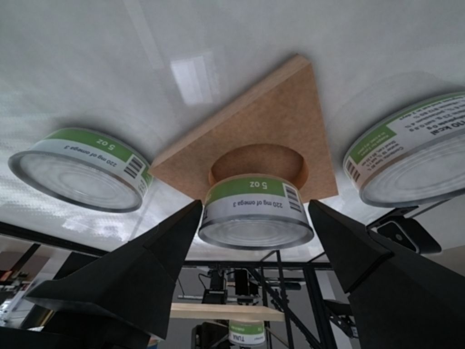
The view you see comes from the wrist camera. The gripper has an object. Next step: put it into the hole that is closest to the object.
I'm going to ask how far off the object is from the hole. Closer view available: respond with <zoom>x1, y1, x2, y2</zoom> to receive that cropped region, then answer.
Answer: <zoom>150, 80, 370, 300</zoom>
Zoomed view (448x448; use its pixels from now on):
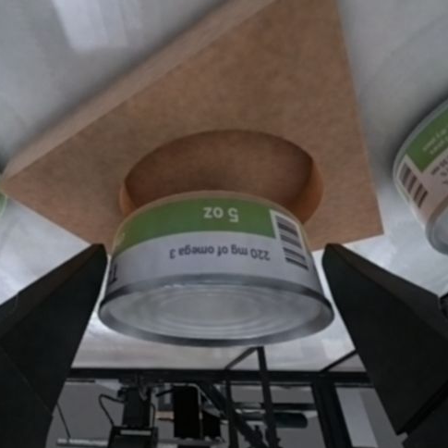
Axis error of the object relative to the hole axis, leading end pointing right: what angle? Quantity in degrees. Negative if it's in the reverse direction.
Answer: 1
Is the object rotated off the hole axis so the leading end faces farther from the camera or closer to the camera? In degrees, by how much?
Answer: closer, 2°
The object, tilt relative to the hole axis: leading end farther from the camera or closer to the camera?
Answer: closer
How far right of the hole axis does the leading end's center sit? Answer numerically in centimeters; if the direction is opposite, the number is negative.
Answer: -0.6
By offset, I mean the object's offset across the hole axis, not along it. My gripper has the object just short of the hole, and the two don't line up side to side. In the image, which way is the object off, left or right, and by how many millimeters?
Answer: Left, 6 mm
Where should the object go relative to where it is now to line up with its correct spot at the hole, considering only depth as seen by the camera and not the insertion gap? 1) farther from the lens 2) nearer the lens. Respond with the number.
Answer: 2
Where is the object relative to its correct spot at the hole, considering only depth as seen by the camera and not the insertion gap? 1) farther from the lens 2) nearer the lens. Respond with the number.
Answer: 1
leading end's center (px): (206, 243)
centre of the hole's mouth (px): (217, 208)
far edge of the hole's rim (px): (219, 255)
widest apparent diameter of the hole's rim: 204 px
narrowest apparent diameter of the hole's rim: 125 px
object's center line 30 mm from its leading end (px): (209, 312)
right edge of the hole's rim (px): (320, 201)
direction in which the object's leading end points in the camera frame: [0.04, -0.78, 0.63]
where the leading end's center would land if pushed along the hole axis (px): (205, 228)
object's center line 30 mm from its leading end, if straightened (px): (210, 311)
